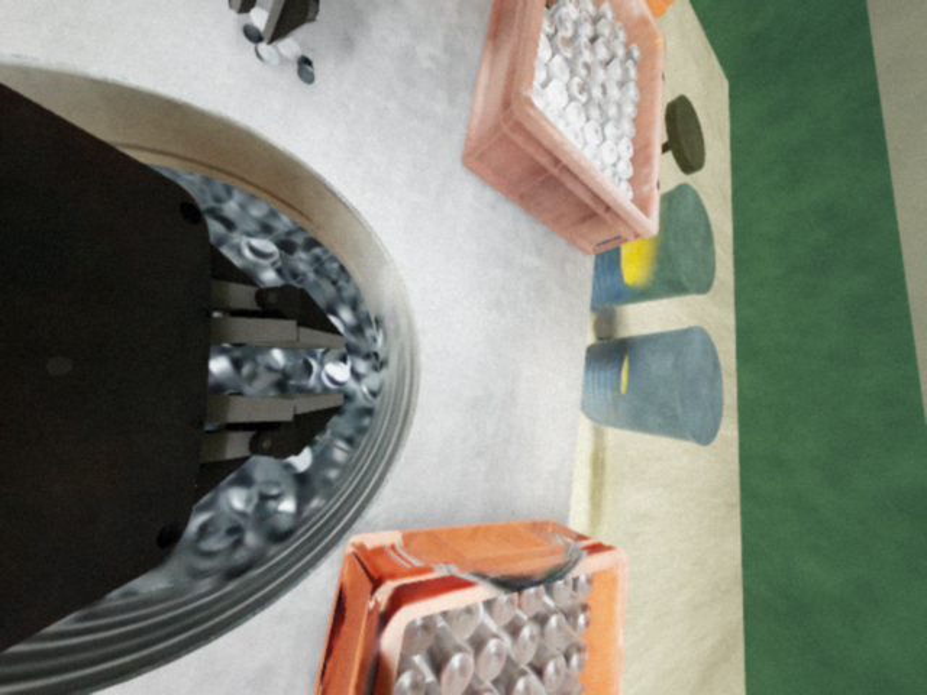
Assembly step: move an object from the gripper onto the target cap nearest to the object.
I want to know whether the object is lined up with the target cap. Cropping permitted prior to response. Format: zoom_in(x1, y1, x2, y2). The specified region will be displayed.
zoom_in(160, 0, 310, 150)
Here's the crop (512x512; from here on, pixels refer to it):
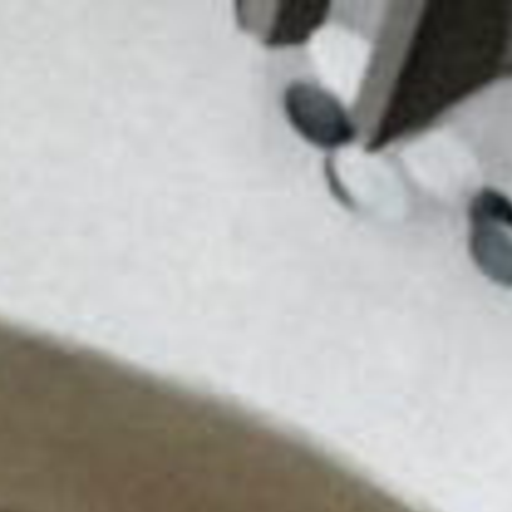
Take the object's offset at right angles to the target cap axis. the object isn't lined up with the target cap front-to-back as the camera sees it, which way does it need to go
forward, toward the camera
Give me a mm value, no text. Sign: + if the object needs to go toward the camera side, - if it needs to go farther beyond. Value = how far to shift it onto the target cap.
5.9
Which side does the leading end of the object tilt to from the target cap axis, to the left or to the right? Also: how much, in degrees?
Left, 3°
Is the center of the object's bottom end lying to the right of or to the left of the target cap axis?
Left
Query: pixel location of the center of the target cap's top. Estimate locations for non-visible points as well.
(366,180)
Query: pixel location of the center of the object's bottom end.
(353,73)
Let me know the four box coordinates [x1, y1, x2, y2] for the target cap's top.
[324, 142, 407, 218]
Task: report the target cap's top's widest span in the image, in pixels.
98 px
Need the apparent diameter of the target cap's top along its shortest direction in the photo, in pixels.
55 px
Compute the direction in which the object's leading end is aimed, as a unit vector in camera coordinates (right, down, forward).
[-0.62, 0.14, 0.77]
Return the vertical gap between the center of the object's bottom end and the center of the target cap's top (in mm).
22.8 mm
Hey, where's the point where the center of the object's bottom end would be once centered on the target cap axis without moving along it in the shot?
(371,104)
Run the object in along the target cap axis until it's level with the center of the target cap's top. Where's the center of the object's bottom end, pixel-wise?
(349,151)
